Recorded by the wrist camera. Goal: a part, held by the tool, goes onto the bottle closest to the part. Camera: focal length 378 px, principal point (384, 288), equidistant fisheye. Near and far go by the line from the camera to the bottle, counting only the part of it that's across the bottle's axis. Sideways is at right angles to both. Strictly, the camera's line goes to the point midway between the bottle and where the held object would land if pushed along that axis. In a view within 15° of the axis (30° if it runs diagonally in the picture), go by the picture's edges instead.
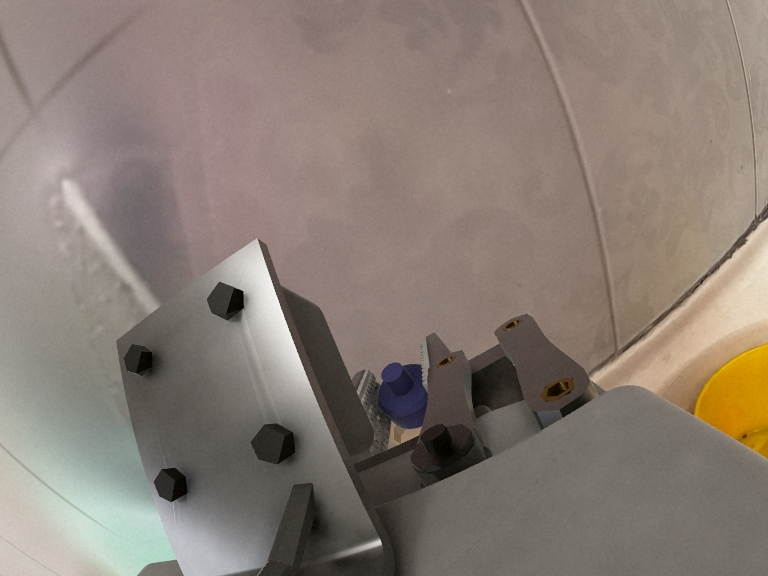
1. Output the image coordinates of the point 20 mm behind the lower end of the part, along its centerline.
(394, 375)
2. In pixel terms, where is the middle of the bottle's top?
(410, 428)
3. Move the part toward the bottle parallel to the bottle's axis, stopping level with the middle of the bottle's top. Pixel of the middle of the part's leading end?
(424, 413)
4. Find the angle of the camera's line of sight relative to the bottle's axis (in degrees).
43°
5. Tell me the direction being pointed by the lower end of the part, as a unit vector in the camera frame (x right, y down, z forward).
[0.47, 0.71, 0.53]
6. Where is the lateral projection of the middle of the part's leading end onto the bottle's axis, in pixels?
(401, 417)
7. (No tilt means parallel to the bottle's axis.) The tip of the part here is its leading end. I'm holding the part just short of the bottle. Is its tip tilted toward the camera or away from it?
Away from the camera.
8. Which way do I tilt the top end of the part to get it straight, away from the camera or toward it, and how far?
Away from the camera, 4 degrees
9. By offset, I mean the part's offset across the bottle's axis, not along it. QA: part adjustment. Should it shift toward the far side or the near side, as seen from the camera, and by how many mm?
Near side, 2 mm
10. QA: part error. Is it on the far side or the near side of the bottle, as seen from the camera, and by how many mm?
Far side, 2 mm
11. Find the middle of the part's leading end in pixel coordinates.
(416, 402)
